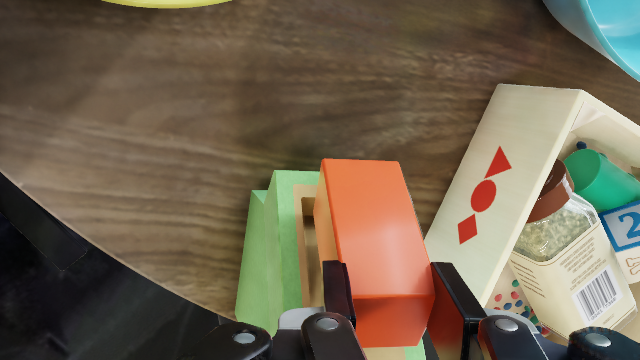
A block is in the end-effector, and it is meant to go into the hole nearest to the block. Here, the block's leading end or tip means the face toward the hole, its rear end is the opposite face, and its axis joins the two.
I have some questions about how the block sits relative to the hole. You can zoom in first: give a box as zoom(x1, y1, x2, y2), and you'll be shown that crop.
zoom(190, 50, 500, 360)
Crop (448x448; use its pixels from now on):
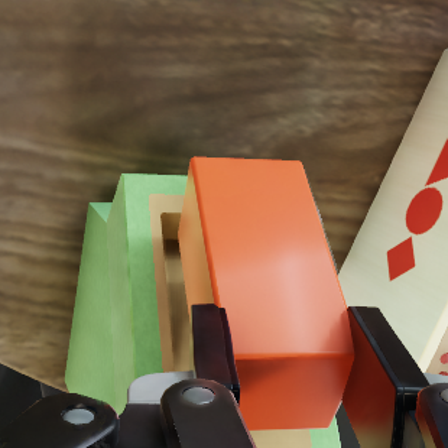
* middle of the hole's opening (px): (225, 314)
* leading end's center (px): (246, 323)
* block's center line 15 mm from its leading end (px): (258, 285)
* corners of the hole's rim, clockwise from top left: (160, 212), (263, 215), (298, 427), (179, 433)
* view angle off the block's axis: 39 degrees
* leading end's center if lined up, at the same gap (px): (235, 300)
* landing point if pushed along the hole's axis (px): (235, 336)
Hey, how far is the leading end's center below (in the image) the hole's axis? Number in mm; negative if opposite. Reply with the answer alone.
5.9
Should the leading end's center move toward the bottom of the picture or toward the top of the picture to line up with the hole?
up
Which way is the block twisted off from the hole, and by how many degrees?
Clockwise, 2°
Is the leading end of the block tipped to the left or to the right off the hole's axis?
right
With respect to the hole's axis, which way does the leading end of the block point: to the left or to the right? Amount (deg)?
right, 4 degrees
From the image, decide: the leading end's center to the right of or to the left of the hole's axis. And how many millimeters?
right, 2.5 mm
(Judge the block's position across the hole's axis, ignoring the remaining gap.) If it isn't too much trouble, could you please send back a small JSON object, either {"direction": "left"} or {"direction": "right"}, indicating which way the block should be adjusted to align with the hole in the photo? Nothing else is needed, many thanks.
{"direction": "left"}
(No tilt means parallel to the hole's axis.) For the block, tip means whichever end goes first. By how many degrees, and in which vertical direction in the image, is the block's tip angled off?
15° down
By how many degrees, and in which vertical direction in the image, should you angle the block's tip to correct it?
15° up
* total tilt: 16 degrees
